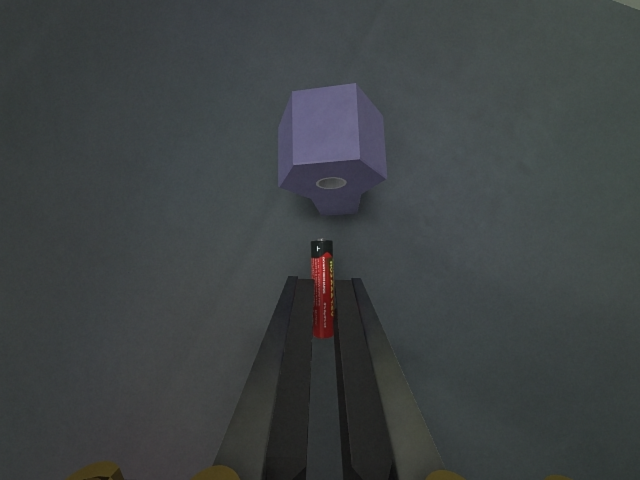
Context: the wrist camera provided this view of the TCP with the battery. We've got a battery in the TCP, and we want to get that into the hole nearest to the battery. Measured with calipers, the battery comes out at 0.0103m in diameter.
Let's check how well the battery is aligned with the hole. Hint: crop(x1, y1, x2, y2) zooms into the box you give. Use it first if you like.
crop(230, 140, 430, 340)
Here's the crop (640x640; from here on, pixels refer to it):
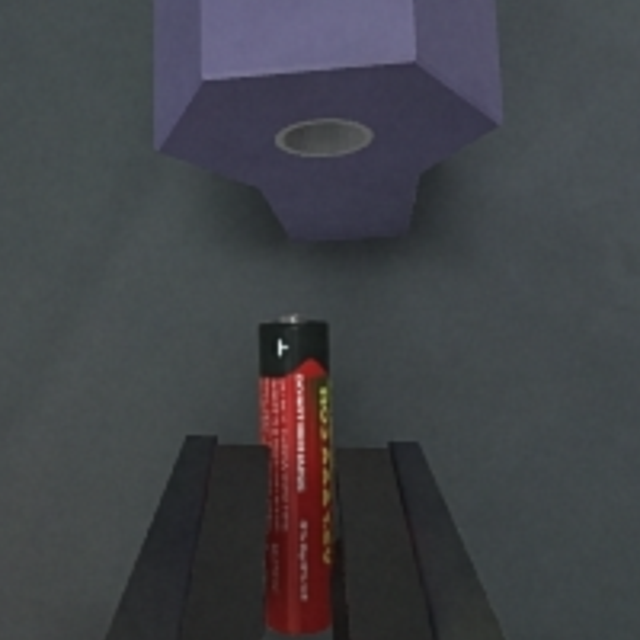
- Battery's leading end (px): (293, 314)
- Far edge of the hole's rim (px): (323, 154)
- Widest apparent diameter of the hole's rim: 83 px
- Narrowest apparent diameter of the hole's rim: 31 px
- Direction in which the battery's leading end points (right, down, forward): [-0.02, -1.00, -0.02]
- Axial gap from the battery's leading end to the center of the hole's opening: 0.0237 m
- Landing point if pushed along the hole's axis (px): (288, 156)
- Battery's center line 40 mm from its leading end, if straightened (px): (300, 606)
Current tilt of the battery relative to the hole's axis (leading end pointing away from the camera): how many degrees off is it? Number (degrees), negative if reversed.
-10
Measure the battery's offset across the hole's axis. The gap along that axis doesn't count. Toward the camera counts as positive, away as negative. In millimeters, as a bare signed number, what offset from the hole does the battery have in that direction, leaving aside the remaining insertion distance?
-6.1
